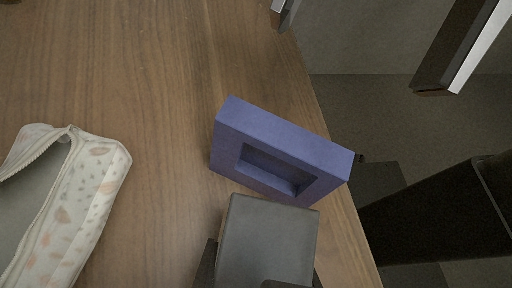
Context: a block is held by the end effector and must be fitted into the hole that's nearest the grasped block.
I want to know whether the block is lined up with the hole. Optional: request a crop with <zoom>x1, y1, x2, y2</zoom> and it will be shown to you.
<zoom>140, 38, 390, 288</zoom>
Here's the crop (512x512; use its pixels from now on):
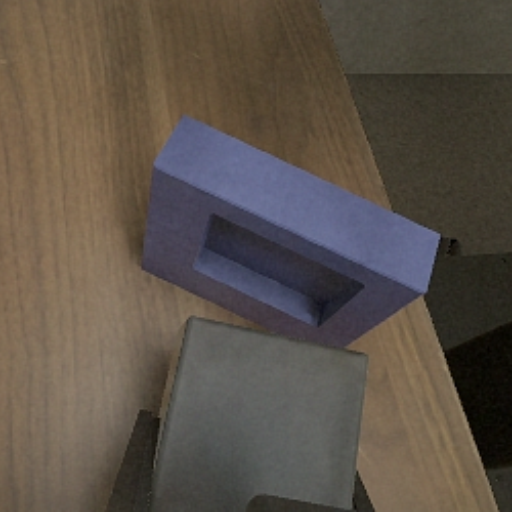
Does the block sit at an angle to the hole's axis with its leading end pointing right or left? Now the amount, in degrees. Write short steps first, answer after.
Leading end at [264, 338]
50 mm back along its center line: [235, 504]
If it were straight, that would be at [202, 495]
The difference has a component of 35.8 px right
At about 3.45 px/mm, that's 35.8 / 3.45 = 10.4 mm
Its rear end leans asin(10.4 / 50) = 12° that way, so its leading end points left
Final answer: left, 12°
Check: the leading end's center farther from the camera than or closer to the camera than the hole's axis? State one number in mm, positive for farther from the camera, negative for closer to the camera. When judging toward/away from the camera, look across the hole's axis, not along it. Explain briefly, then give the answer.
Leading end at [264, 338], hole at [270, 276]
Gap along the axis ≈ 24.5 mm
Pushed straight in, it lands at [289, 276]
Its miss has a component of 6.9 px closer to the camera
Scale that way ≈ 1.23 px/mm
Offset = 6.9 / 1.23 = 5.6 mm
Final answer: -5.6
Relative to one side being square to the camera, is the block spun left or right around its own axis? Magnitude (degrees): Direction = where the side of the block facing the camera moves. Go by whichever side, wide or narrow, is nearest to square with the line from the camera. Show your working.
Across its leading end, its midline runs from [183, 321] to [343, 355]
Square to the camera, that would run from [183, 322] to [347, 355]
So it's rolled about 11° right
Final answer: right, 11°
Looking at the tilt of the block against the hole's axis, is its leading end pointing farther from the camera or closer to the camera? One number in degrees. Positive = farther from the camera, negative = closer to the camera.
-14
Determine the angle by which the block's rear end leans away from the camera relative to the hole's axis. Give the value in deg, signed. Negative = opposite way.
14
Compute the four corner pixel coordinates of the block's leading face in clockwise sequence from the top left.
[188, 314], [371, 353], [321, 357], [178, 326]
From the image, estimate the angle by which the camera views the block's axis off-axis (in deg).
85°
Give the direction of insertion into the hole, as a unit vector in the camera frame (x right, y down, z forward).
[0.38, -0.78, 0.50]
